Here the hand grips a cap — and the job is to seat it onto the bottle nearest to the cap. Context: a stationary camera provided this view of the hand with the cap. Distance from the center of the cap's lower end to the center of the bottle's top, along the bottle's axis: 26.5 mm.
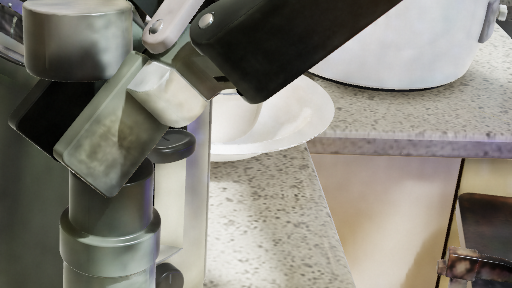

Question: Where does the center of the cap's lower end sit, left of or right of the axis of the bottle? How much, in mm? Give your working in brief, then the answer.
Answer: Leading end at [79, 69], bottle at [112, 165]
Gap along the axis ≈ 26.5 mm
Pushed straight on, it lands at [79, 152]
Its miss has a component of 33.1 px left
Scale that way ≈ 3.44 px/mm
Offset = 33.1 / 3.44 = 9.6 mm
Answer: Left, 9.6 mm

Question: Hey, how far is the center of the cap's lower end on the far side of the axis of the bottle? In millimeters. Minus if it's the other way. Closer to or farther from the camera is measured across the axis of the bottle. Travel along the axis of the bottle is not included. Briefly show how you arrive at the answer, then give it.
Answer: Leading end at [79, 69], bottle at [112, 165]
Gap along the axis ≈ 26.5 mm
Pushed straight on, it lands at [79, 152]
Its miss has a component of 12.8 px farther from the camera
Scale that way ≈ 1.58 px/mm
Offset = 12.8 / 1.58 = 8.1 mm
Answer: 8.1

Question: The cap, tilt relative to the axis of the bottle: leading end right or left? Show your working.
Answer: Leading end at [79, 69]
10 mm back along its center line: [78, 35]
If it were straight, that would be at [79, 36]
The difference has a component of 1.0 px left
At about 3.62 px/mm, that's 1.0 / 3.62 = 0.3 mm
Its upper end leans asin(0.3 / 10) = 2° that way, so its leading end points right
Answer: Right

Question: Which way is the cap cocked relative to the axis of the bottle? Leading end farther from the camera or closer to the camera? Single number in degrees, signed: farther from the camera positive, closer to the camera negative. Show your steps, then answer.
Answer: If it were straight, the cap would be seen about 68° from end-on
It's seen about 76° from end-on
Its upper end leans 76 - 68 = 8° farther from the camera, so its leading end points closer to the camera
Answer: -8
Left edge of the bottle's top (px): [68, 164]
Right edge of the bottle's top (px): [154, 165]
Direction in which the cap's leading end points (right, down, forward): [-0.04, 0.95, 0.31]
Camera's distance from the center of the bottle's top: 27.9 cm
